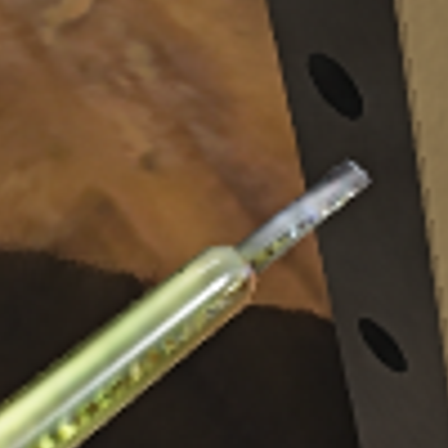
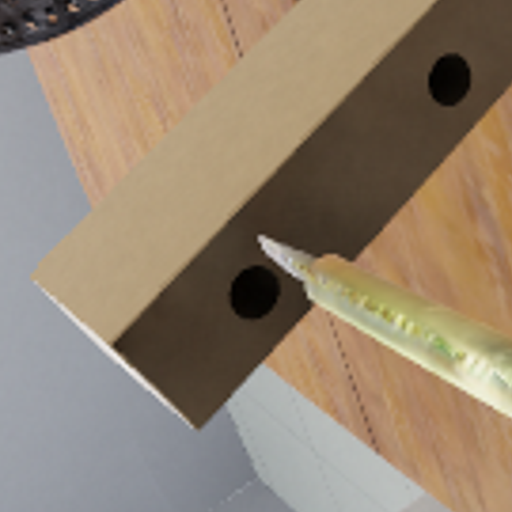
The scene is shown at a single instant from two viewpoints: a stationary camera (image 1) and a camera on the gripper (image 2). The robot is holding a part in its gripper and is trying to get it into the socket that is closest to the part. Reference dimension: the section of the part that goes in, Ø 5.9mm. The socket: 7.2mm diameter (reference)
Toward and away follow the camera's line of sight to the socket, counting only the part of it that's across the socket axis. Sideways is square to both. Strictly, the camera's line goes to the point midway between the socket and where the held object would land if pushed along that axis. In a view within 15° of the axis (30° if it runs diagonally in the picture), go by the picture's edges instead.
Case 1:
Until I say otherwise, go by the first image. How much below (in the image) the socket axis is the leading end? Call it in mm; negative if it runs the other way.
7.1

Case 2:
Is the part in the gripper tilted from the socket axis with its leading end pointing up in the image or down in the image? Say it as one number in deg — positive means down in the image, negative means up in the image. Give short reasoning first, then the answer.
Leading end at [359, 169]
30 mm back along its center line: [89, 384]
If it were straight, that would be at [90, 388]
The difference has a component of 3.3 px up in the image
At about 12.67 px/mm, that's 3.3 / 12.67 = 0.3 mm
Its back end leans asin(0.3 / 30) = 1° that way, so its leading end points down in the image
Answer: 1
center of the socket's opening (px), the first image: [335, 85]
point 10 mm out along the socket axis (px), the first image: [251, 150]
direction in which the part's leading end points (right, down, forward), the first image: [0.73, -0.52, 0.45]
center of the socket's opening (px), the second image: [254, 292]
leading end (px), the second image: [264, 245]
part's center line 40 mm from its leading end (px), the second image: [456, 347]
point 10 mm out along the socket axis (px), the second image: [293, 315]
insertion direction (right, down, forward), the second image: [-0.56, -0.10, 0.82]
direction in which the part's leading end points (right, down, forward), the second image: [-0.55, -0.11, 0.83]
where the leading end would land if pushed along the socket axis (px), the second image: [252, 238]
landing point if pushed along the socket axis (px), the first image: [384, 149]

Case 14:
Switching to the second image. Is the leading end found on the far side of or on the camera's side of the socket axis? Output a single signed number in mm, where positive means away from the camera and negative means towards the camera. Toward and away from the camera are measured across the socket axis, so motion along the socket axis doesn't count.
-4.2

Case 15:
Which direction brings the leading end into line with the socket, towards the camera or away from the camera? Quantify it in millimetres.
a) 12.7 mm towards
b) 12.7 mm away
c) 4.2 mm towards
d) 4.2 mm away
d
